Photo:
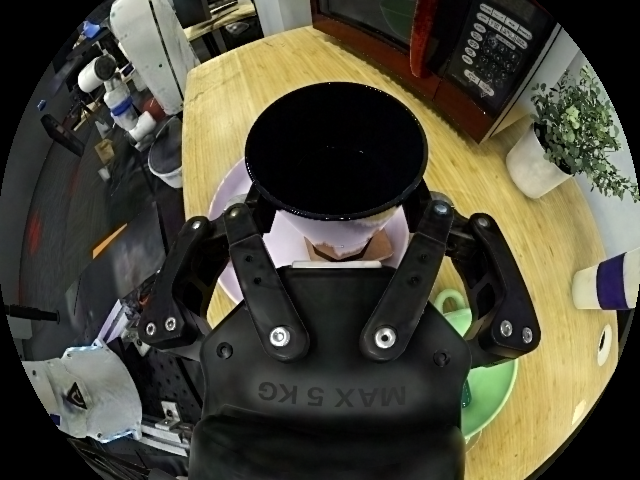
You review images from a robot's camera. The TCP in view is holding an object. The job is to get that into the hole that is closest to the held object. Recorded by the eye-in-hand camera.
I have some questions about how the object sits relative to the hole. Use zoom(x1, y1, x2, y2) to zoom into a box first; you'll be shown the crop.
zoom(240, 80, 490, 330)
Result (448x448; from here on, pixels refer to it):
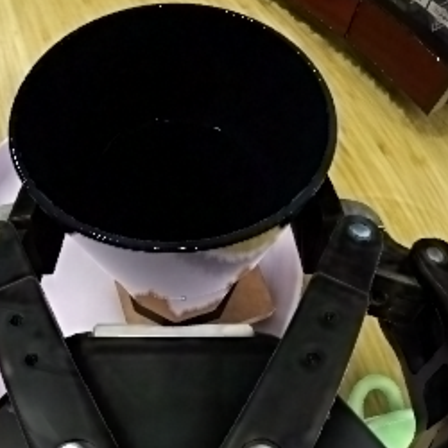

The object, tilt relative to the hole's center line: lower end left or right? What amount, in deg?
0.2° right

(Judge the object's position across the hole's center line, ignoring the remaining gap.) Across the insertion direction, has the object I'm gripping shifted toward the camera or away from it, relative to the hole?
It has shifted toward the camera.

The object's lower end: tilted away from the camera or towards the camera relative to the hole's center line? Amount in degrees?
0.5° towards

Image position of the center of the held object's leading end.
(179, 271)

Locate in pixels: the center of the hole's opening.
(180, 273)

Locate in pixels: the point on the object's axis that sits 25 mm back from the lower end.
(179, 254)

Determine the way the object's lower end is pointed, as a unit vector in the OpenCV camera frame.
[0.10, 0.27, 0.96]

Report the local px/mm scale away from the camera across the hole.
1.6

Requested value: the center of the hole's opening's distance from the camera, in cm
23.5 cm

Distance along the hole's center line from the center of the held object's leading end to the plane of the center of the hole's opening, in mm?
Unclear from this far: probably 17 to 41 mm. A closer look would help.

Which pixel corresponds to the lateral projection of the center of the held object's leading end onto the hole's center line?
(180, 258)

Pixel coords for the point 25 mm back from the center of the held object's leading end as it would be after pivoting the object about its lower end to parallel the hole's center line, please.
(179, 254)

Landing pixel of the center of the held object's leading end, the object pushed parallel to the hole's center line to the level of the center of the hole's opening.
(180, 284)
